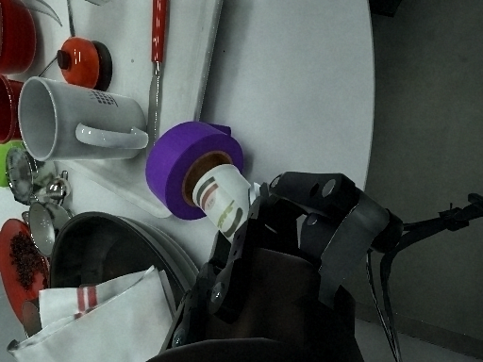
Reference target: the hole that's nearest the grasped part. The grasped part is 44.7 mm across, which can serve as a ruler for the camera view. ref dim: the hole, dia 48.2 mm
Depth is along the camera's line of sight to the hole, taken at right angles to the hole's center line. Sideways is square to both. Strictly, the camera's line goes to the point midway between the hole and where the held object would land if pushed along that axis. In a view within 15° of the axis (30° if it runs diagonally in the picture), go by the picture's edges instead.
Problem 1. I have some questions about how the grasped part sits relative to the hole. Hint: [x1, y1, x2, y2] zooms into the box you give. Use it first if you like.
[170, 120, 270, 220]
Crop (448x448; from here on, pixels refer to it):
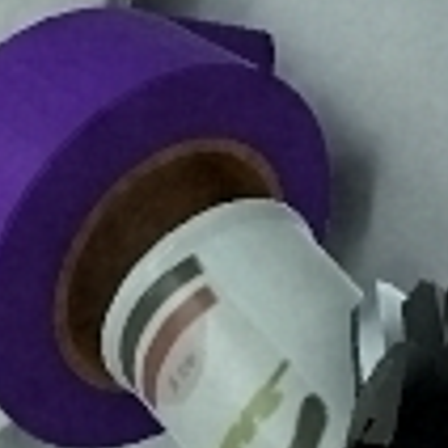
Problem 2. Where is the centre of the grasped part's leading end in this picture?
(207, 294)
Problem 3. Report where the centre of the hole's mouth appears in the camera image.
(178, 270)
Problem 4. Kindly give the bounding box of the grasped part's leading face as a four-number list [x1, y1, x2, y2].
[99, 195, 304, 385]
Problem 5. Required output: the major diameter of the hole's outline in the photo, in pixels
258
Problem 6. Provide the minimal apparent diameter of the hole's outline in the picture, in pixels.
170
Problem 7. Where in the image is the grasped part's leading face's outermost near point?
(144, 250)
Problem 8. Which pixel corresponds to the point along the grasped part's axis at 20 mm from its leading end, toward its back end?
(270, 366)
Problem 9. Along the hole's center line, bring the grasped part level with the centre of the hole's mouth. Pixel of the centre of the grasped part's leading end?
(179, 273)
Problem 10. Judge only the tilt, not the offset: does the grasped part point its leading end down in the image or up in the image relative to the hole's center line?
up
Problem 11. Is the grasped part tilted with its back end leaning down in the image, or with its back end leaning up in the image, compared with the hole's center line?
down
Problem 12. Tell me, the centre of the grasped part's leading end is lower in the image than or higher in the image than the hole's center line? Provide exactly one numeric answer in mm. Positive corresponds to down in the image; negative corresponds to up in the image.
+0.5
